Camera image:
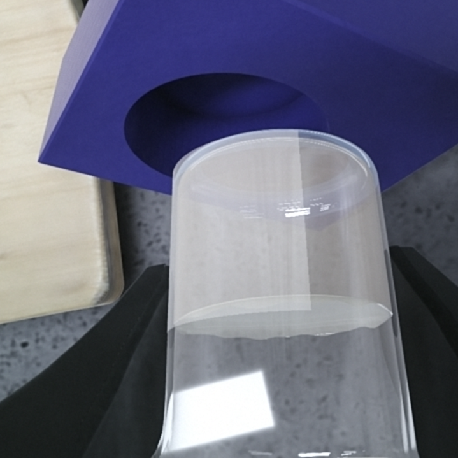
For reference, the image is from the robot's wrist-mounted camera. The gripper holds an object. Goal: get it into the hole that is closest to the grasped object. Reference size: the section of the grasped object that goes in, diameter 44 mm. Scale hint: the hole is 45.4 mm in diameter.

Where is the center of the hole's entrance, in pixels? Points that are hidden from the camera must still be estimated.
[227, 138]
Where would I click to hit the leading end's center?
[274, 165]
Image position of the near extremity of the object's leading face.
[279, 122]
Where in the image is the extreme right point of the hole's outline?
[329, 138]
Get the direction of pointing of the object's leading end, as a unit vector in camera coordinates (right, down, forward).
[-0.04, -0.89, 0.45]
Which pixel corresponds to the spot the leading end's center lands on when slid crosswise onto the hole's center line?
[227, 161]
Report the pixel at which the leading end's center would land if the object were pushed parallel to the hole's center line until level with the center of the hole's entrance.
[274, 142]
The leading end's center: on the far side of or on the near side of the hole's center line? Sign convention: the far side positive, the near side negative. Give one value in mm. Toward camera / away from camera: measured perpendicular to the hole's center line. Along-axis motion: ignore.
2
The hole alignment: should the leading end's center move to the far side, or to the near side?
Near side
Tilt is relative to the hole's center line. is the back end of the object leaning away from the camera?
yes
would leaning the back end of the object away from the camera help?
no
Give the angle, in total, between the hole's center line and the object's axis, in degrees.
8
